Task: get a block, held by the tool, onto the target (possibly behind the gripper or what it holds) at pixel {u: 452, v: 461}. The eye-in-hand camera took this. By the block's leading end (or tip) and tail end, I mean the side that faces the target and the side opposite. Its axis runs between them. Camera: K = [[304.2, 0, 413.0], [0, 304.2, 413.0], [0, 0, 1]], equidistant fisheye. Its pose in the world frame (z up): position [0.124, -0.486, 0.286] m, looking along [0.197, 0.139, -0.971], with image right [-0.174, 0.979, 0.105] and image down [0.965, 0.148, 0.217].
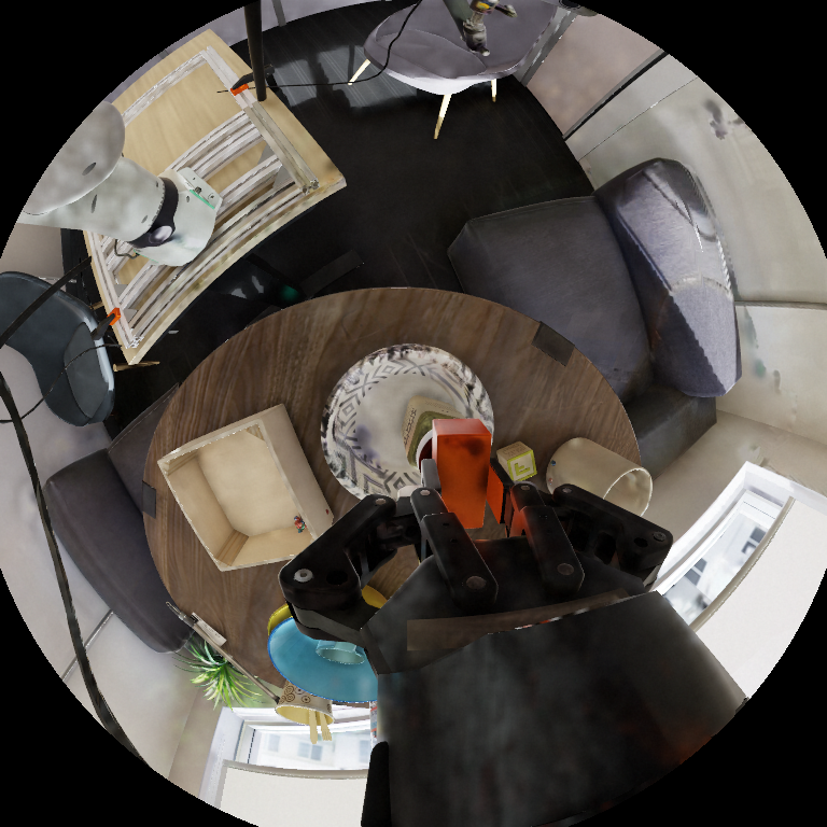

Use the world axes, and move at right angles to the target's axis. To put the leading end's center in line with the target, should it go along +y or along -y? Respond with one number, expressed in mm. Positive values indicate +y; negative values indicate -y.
-0.7

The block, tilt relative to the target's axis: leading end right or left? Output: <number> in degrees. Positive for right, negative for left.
5

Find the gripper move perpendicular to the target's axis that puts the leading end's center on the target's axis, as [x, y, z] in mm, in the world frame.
[0.1, -0.7, 0.0]

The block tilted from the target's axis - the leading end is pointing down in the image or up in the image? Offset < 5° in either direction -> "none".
none

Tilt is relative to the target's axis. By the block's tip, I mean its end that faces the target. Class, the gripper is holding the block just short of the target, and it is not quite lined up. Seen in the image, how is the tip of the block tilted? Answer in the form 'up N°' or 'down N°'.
up 3°

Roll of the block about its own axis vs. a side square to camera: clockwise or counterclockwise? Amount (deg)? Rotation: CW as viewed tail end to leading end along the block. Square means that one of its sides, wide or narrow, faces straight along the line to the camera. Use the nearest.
19° clockwise

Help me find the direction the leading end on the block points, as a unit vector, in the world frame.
[-0.07, 0.07, -0.99]
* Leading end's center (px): [454, 463]
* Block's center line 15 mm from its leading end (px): [458, 474]
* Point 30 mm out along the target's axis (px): [464, 481]
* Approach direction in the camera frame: [-0.11, -0.22, 0.97]
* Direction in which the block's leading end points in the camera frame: [-0.02, -0.27, 0.96]
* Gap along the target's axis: 3.0 mm
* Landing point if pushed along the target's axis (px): [453, 461]
